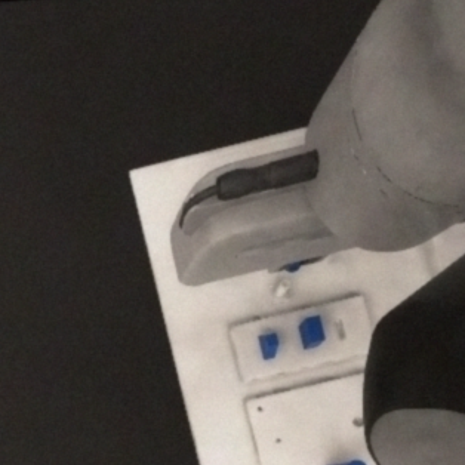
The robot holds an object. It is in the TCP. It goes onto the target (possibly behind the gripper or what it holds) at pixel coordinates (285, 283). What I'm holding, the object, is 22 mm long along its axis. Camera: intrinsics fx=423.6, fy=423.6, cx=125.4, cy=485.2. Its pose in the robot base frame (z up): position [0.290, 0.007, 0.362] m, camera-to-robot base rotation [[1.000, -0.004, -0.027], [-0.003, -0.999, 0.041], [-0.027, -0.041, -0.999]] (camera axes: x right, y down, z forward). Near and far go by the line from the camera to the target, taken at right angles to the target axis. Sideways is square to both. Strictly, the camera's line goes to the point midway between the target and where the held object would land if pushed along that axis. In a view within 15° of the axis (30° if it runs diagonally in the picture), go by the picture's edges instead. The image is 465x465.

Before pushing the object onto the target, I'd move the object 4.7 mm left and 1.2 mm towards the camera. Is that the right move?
No. That move goes the wrong way. Tilt the object's tail end 7° right and 6° towards the camera, pivoting on its bottom. Shift the object 4.7 mm right and 1.2 mm towards the camera. Then guide it straight on.
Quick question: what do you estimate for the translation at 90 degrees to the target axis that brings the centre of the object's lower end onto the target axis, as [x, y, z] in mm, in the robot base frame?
[3.2, -3.6, 0.0]
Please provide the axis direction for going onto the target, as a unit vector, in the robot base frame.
[0.00, 0.00, -1.00]
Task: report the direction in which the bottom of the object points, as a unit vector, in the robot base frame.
[0.04, -0.15, -0.99]
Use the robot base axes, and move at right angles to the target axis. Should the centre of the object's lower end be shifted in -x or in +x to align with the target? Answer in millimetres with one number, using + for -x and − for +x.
-3.2
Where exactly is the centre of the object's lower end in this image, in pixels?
(291, 265)
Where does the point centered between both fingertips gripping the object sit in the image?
(290, 258)
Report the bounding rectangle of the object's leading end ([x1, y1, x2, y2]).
[282, 257, 300, 272]
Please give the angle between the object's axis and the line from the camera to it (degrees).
41
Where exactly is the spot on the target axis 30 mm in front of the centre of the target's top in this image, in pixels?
(299, 263)
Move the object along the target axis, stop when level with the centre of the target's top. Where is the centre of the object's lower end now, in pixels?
(281, 279)
